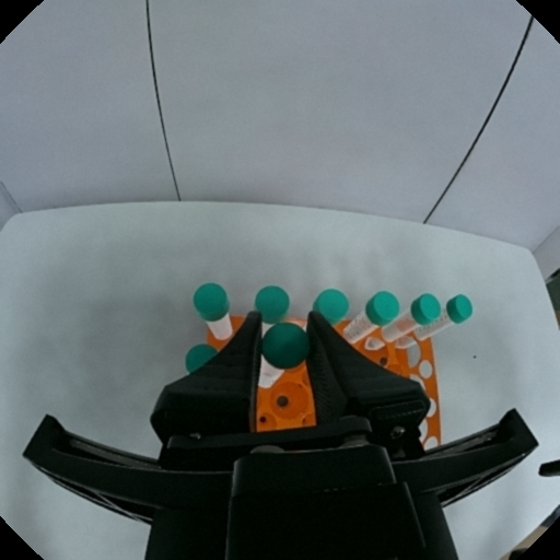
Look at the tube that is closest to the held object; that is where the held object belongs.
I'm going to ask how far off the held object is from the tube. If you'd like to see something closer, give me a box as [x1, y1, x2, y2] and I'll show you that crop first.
[220, 290, 330, 400]
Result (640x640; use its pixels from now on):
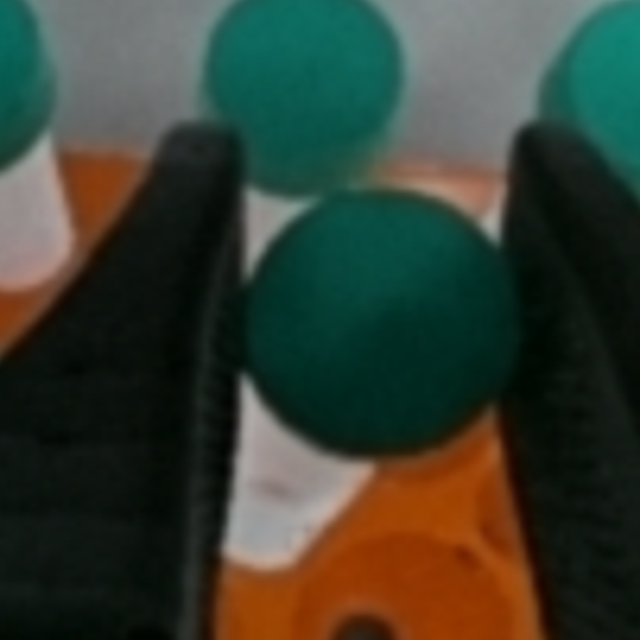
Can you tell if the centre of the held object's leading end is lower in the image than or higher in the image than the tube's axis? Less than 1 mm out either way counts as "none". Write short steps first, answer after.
Lower end at (375, 329), tube at (297, 421)
Gap along the axis ≈ 21.2 mm
Pushed straight on, it lands at (349, 380)
Its miss has a component of 41.5 px toward the top of the picture
Scale that way ≈ 10.62 px/mm
Offset = 41.5 / 10.62 = 3.9 mm
Answer: Higher
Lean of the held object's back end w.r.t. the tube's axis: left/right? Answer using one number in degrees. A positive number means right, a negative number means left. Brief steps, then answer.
Lower end at (375, 329)
10 mm back along its center line: (382, 322)
If it were straight, that would be at (391, 298)
The difference has a component of 8.7 px left
At about 13.88 px/mm, that's 8.7 / 13.88 = 0.6 mm
Its back end leans asin(0.6 / 10) = 3° that way, so its lower end points right
Answer: -3
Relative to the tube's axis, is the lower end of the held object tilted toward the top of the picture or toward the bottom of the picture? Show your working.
Lower end at (375, 329)
10 mm back along its center line: (382, 322)
If it were straight, that would be at (391, 298)
The difference has a component of 23.1 px toward the bottom of the picture
At about 13.44 px/mm, that's 23.1 / 13.44 = 1.7 mm
Its back end leans asin(1.7 / 10) = 10° that way, so its lower end points toward the top of the picture
Answer: Up
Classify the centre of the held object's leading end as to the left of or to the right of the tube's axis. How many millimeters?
4.7 mm right
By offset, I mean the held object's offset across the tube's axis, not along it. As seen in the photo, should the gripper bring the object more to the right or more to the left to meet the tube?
It should bring it more to the left.
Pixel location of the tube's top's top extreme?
(298, 333)
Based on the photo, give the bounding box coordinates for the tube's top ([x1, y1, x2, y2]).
[205, 335, 386, 510]
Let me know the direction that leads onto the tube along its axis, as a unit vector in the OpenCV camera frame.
[-0.10, 0.47, 0.88]
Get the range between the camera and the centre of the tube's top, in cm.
13.5 cm
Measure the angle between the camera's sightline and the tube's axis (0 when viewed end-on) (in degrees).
10
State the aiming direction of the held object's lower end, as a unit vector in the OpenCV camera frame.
[-0.03, 0.31, 0.95]
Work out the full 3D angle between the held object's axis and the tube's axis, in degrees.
11
